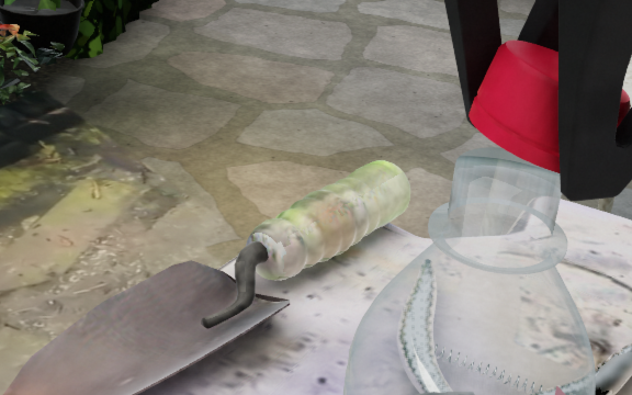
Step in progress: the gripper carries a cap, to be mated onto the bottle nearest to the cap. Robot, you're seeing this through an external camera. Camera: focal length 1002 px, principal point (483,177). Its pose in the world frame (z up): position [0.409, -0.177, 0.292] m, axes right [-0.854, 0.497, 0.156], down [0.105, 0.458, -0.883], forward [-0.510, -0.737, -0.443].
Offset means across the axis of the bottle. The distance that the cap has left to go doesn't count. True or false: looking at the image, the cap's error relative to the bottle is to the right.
True
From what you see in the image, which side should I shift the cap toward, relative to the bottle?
The left
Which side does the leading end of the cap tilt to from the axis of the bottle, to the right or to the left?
Left
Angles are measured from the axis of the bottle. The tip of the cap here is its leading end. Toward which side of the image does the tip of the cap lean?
Left
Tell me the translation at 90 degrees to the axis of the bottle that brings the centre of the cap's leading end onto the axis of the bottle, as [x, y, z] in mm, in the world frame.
[2.7, -3.2, 0.0]
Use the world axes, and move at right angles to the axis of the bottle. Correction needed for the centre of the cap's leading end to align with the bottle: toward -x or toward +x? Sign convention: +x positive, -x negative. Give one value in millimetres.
2.7
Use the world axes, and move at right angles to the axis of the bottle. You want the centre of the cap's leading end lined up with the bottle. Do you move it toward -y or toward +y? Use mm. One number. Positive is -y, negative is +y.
3.2
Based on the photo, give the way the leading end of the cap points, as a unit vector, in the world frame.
[0.26, -0.04, -0.96]
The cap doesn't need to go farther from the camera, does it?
Yes, it does.
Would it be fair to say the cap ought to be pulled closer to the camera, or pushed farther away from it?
pushed
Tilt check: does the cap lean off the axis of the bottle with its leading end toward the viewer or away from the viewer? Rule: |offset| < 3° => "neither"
Toward
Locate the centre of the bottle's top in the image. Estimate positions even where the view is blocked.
(509,171)
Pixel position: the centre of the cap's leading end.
(534,141)
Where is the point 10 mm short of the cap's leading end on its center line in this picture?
(553,101)
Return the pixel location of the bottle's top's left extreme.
(455,161)
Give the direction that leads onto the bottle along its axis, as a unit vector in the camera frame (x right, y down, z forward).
[-0.16, 0.88, 0.44]
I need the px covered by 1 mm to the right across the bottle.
4.4
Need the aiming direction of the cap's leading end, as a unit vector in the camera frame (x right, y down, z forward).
[-0.40, 0.86, 0.32]
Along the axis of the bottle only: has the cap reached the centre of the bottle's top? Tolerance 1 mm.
No
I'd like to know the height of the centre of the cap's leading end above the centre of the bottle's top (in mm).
8.9 mm
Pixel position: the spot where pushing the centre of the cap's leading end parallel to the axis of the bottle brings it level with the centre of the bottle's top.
(527,177)
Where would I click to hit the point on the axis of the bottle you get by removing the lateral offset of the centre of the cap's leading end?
(516,136)
